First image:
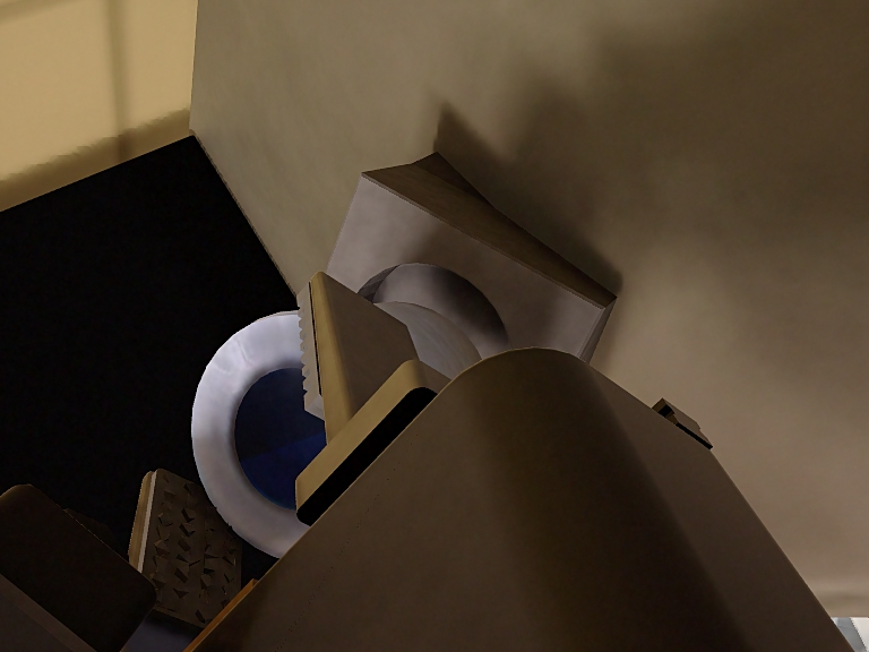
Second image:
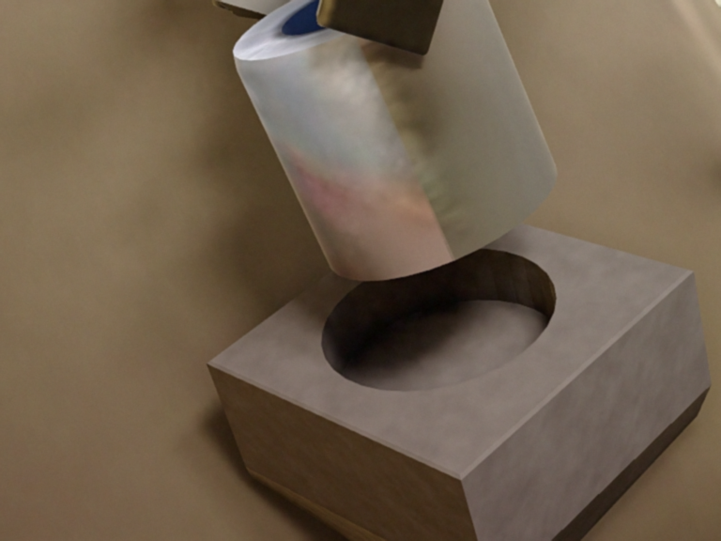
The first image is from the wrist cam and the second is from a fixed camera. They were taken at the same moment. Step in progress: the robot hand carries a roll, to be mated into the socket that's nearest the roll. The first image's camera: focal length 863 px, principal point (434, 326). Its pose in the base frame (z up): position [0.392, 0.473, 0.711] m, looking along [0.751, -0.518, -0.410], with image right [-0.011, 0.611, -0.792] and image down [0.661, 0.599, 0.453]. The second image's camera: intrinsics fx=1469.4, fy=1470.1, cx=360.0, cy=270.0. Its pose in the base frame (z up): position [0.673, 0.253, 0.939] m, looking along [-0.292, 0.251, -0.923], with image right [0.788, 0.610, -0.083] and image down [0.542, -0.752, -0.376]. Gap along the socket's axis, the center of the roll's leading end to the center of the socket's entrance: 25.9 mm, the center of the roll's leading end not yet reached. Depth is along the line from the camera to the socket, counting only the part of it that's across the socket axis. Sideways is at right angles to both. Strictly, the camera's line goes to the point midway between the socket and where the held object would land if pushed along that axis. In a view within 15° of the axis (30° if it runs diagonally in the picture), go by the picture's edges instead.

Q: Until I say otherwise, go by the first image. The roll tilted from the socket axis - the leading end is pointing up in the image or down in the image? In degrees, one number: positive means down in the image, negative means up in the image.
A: 7

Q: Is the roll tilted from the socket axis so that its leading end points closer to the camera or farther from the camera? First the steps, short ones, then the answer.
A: Leading end at (396, 404)
50 mm back along its center line: (303, 436)
If it were straight, that would be at (292, 477)
The difference has a component of 28.1 px closer to the camera
At about 3.48 px/mm, that's 28.1 / 3.48 = 8.1 mm
Its rear end leans asin(8.1 / 50) = 9° that way, so its leading end points farther from the camera
Answer: Farther
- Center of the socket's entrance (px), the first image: (423, 356)
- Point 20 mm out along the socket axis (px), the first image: (392, 376)
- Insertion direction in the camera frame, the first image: [0.42, -0.24, 0.87]
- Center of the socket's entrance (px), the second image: (437, 315)
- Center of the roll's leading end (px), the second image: (440, 213)
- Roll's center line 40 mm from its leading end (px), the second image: (371, 56)
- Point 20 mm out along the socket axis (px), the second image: (418, 245)
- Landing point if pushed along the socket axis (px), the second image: (464, 305)
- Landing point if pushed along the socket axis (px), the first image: (436, 376)
